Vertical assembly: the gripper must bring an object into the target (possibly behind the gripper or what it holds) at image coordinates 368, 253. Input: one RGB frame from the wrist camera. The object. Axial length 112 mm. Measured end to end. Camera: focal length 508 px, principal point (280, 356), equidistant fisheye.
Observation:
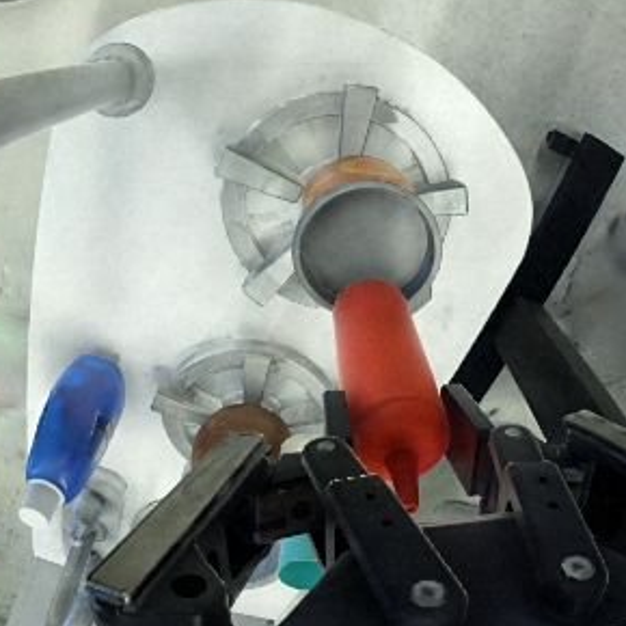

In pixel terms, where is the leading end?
(370, 311)
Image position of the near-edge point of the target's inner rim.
(351, 190)
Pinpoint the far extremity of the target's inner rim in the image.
(381, 311)
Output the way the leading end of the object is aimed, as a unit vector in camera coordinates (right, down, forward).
[0.04, -0.56, 0.83]
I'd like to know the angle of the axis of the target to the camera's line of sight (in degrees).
23 degrees
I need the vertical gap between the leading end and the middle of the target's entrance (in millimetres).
2.6 mm
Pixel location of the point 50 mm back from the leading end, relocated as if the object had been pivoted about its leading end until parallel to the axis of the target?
(383, 376)
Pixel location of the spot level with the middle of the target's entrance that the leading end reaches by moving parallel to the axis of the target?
(369, 308)
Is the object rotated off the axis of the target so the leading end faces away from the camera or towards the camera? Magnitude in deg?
0 degrees
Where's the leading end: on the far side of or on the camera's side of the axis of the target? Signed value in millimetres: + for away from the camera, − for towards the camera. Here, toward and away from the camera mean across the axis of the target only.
26.8
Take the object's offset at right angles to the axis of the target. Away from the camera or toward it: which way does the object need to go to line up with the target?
toward
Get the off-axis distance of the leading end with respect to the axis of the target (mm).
27.3 mm
